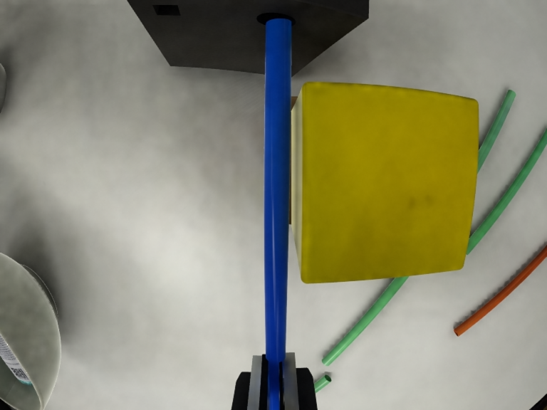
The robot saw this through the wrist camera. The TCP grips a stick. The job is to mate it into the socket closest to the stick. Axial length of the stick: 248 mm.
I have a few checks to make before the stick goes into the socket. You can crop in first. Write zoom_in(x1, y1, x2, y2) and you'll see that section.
zoom_in(220, 0, 350, 130)
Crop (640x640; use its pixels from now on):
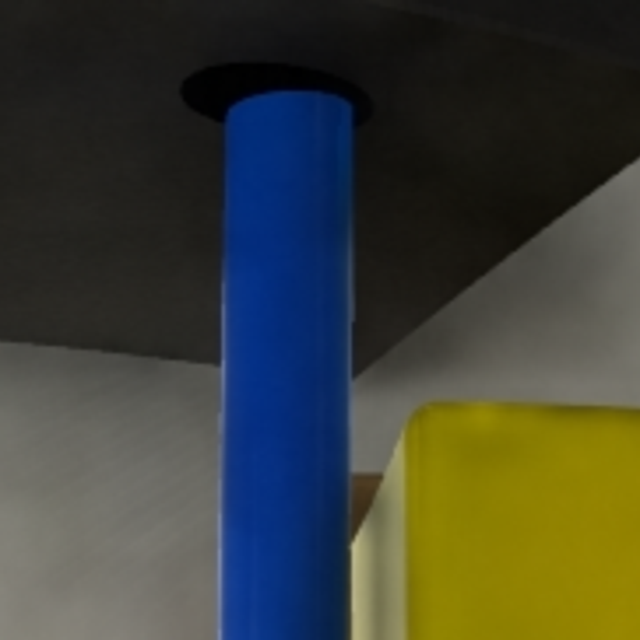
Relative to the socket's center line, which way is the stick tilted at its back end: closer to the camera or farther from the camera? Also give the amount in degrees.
1.0° farther
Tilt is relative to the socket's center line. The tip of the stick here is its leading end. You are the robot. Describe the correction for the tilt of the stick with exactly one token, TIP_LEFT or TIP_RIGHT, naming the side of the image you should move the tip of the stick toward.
TIP_RIGHT
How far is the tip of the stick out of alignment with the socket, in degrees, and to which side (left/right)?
6.3 degrees, left
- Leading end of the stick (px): (289, 109)
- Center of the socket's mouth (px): (276, 100)
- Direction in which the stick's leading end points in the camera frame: [0.00, -0.97, -0.23]
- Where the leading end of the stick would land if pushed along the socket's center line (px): (290, 101)
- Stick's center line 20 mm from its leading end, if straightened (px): (255, 390)
